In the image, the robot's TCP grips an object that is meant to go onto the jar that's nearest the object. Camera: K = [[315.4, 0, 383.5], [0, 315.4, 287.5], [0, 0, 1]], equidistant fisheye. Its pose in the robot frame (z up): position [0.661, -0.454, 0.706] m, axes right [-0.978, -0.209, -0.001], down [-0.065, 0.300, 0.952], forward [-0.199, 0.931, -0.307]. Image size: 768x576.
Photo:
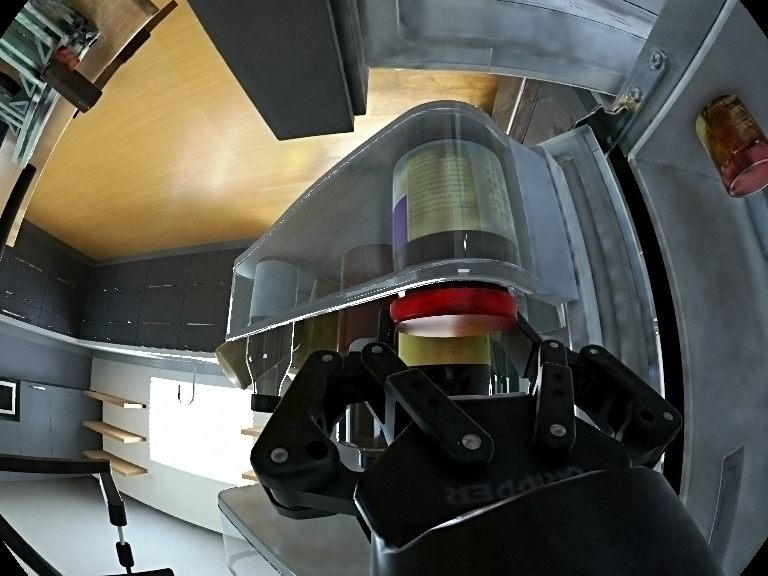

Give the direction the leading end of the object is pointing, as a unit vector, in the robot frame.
[-0.02, -0.01, -1.00]
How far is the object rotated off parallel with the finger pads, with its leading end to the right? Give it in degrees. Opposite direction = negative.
+1
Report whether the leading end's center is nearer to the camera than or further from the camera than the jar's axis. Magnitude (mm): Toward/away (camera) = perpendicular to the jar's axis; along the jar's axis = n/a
3 mm nearer
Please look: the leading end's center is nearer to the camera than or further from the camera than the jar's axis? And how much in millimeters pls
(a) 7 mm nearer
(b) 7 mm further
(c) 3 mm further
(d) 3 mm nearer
d
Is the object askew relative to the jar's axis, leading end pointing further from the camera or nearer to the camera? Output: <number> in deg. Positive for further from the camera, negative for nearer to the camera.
0
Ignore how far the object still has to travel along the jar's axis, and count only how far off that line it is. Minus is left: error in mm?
-3 mm
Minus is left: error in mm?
-3 mm
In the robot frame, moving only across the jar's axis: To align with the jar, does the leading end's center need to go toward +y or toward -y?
+y
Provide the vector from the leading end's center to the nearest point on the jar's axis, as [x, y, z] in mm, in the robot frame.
[-4.1, 1.6, 0.0]
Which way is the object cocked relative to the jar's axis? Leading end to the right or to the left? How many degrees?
1° right
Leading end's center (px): (453, 306)
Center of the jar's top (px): (458, 304)
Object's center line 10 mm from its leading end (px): (453, 326)
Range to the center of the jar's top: 16.4 cm
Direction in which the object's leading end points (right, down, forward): [0.02, -0.95, 0.30]
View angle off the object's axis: 76°
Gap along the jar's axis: 2 mm
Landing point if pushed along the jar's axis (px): (453, 303)
